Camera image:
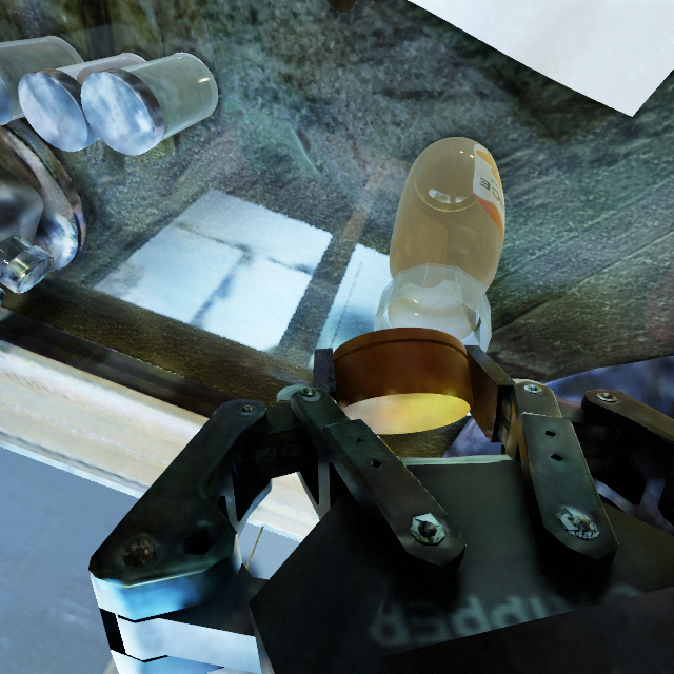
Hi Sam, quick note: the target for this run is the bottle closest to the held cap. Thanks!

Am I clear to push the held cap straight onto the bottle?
No. Swing the held cap's tail end 14.7° to the left and 19.5° toward the viewer, pivoting on its leading end. Shift the held cap 11.8 mm to the right and 2.2 mm toward the viewer. Then push it straight on.

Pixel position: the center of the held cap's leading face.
(396, 359)

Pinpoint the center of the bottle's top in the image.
(429, 338)

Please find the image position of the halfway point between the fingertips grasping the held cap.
(393, 364)

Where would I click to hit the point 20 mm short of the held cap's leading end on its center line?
(401, 406)

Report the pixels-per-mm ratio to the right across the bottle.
2.5

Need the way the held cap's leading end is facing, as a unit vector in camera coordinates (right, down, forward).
[-0.03, -0.87, 0.49]

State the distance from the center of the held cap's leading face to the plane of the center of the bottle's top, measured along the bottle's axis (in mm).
13.3 mm

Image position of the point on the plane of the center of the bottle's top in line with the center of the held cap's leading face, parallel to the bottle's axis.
(400, 337)
